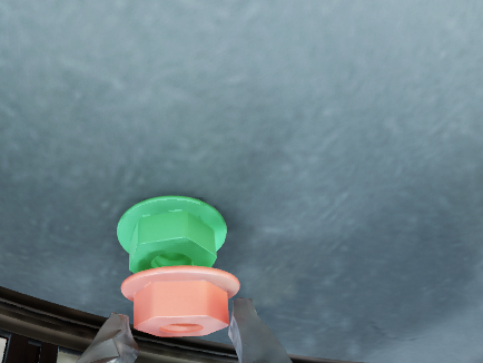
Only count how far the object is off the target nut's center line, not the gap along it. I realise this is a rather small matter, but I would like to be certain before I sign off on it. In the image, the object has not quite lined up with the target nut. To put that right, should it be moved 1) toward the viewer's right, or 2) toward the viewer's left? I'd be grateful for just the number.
2
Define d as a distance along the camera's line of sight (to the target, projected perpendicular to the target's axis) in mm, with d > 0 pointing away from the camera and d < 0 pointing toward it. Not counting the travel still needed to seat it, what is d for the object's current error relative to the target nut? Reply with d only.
2
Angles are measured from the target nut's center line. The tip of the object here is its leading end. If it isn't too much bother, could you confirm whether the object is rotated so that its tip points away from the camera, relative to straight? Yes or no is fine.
No
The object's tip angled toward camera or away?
toward
